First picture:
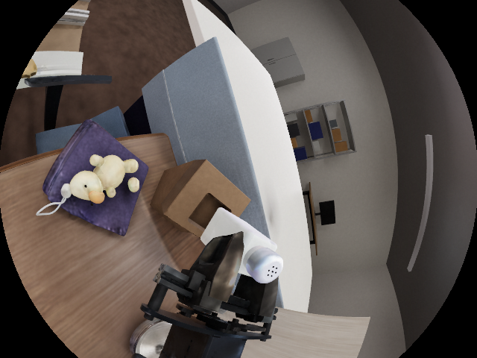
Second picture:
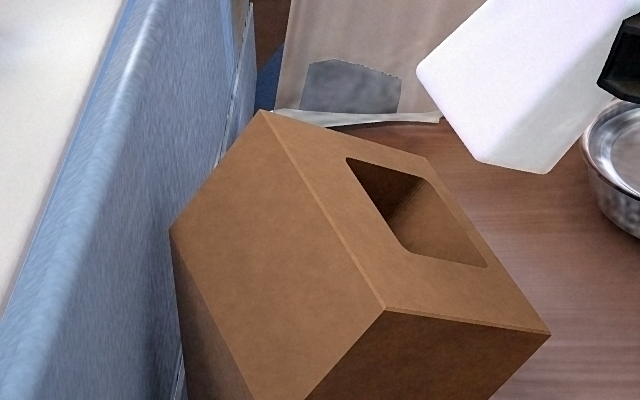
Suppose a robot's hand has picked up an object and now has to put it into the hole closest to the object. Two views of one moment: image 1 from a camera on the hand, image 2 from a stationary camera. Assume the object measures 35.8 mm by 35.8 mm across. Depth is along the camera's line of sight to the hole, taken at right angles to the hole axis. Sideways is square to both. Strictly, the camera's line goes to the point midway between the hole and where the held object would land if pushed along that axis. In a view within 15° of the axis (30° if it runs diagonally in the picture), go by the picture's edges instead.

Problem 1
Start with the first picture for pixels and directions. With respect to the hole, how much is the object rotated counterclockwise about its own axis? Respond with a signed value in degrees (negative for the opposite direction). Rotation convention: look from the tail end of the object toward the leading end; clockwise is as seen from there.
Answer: 6

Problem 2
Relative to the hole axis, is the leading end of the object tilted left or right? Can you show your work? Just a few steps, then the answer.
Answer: Leading end at (223, 230)
50 mm back along its center line: (250, 253)
If it were straight, that would be at (253, 255)
The difference has a component of 3.1 px left
At about 1.27 px/mm, that's 3.1 / 1.27 = 2.4 mm
Its tail end leans asin(2.4 / 50) = 3° that way, so its leading end points right
Final answer: Right

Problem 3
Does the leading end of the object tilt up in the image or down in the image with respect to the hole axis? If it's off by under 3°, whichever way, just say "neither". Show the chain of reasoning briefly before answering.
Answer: Leading end at (223, 230)
50 mm back along its center line: (250, 253)
If it were straight, that would be at (253, 255)
The difference has a component of 2.3 px up in the image
At about 1.18 px/mm, that's 2.3 / 1.18 = 1.9 mm
Its tail end leans asin(1.9 / 50) = 2° that way, so its leading end points down in the image
Final answer: neither

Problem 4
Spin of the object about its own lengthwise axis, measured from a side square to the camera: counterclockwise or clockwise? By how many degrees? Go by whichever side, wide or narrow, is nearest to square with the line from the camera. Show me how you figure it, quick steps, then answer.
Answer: Across its leading end, its midline runs from (214, 245) to (233, 214)
Square to the camera, that would run from (211, 243) to (236, 217)
So it's rolled about 13° counterclockwise
Final answer: Counterclockwise, 13°

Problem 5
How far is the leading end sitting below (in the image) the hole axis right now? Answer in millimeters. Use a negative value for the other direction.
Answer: 6.2

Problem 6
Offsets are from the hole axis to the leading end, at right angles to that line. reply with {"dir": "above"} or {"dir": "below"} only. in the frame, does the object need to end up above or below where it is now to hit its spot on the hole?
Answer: {"dir": "above"}

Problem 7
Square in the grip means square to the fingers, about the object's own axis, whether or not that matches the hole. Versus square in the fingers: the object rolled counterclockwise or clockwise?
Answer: Counterclockwise
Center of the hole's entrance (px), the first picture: (210, 215)
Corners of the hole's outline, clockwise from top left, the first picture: (208, 191), (232, 211), (213, 237), (186, 220)
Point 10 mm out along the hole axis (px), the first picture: (213, 218)
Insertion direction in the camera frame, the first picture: [-0.49, -0.09, 0.87]
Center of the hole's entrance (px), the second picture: (417, 212)
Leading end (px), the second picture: (477, 126)
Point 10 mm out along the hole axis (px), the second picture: (439, 187)
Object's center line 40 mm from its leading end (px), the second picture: (578, 20)
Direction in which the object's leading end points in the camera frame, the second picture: [-0.61, 0.66, 0.44]
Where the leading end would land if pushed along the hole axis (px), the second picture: (414, 199)
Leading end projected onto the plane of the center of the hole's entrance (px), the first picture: (212, 220)
